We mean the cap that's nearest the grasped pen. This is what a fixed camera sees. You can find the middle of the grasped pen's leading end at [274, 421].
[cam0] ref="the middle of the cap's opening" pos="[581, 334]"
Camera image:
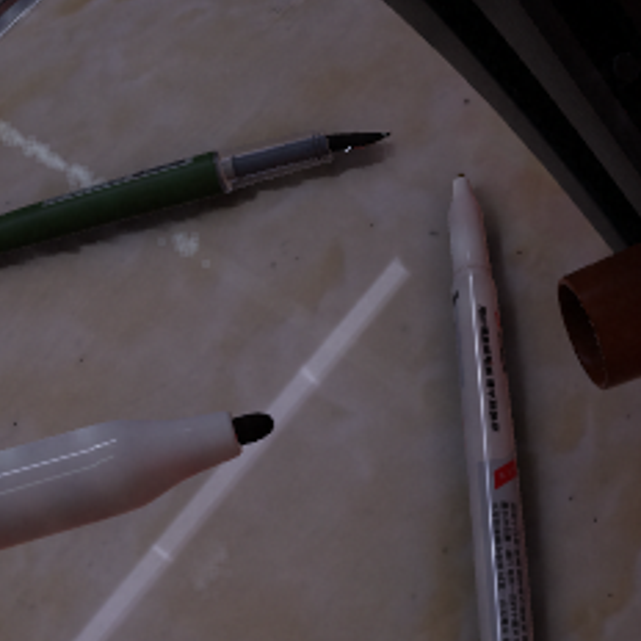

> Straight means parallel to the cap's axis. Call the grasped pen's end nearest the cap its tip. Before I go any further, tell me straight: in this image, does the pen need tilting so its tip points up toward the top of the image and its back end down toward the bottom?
Yes
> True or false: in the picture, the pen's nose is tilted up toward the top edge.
False
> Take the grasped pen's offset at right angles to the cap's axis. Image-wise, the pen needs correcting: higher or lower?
Lower
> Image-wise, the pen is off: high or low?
High
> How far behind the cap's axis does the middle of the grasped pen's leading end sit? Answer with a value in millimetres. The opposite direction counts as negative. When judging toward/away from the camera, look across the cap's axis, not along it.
-0.7
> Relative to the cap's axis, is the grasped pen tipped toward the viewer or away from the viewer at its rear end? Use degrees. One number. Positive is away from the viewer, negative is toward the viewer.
-4
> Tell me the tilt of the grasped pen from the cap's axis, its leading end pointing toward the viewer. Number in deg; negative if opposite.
-4
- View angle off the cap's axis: 77°
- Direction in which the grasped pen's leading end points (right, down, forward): [0.96, -0.29, 0.08]
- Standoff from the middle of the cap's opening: 27.6 mm
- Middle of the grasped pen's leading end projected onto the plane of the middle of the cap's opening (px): [572, 306]
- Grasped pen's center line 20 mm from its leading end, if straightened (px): [67, 498]
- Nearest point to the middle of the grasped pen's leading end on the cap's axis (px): [285, 448]
